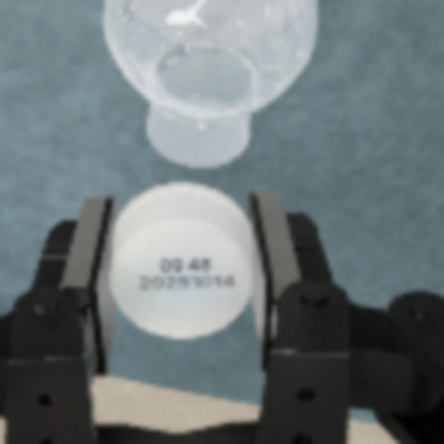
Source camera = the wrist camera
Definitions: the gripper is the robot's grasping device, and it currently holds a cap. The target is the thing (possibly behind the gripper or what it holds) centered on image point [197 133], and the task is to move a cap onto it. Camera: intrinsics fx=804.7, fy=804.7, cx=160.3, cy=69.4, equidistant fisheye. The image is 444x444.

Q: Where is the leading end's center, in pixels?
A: [182, 245]
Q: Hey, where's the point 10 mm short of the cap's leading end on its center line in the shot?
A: [182, 270]
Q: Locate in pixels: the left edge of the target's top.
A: [146, 127]
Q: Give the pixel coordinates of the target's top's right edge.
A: [249, 138]
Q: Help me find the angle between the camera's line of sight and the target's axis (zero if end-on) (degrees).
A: 46
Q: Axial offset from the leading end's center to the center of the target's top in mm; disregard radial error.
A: 33 mm
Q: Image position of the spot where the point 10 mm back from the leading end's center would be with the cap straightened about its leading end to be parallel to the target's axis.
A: [177, 283]
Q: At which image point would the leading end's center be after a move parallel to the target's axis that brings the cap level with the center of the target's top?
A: [195, 133]
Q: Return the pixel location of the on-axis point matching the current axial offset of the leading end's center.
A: [184, 244]
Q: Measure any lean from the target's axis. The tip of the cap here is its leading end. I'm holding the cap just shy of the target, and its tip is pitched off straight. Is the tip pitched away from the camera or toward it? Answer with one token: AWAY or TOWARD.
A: AWAY
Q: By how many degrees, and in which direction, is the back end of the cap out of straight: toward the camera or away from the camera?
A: 23°, toward the camera
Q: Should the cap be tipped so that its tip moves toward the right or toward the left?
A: Its tip should move toward the right.
